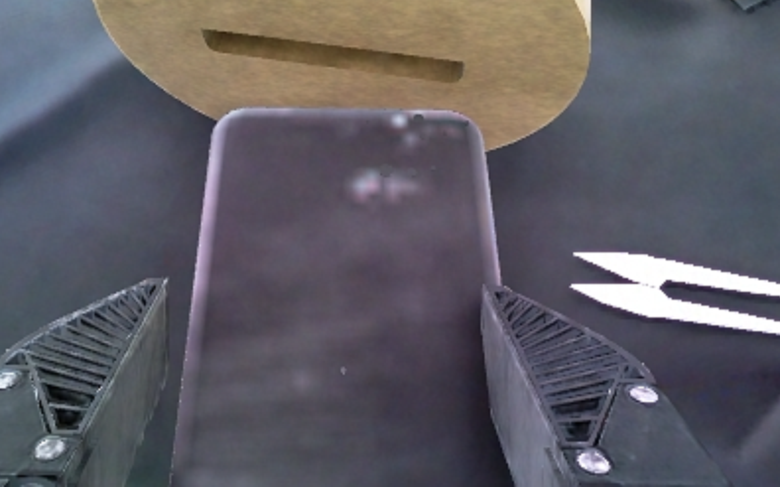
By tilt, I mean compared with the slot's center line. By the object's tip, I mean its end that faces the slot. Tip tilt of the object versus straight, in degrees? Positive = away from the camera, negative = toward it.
+6°

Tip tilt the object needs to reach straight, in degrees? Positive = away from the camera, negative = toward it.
-6°

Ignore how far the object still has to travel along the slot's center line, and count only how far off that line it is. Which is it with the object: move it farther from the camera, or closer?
Move it farther from the camera, 3 mm.

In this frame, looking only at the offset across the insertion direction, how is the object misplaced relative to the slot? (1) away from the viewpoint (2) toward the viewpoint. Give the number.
2

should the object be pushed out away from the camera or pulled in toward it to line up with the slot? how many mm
pushed out away from the camera, 3 mm

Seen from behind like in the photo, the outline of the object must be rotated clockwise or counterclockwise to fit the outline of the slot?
counterclockwise

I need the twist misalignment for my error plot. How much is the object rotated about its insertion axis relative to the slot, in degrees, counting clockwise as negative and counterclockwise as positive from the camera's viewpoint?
-2°

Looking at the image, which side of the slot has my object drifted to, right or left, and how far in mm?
Right, 9 mm

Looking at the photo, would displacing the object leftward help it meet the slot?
Yes

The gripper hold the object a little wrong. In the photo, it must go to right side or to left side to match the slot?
Left side

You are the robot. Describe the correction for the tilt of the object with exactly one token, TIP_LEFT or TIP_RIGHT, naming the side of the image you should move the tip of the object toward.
TIP_RIGHT

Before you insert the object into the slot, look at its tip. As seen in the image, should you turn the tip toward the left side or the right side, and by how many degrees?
The right side, 9 degrees
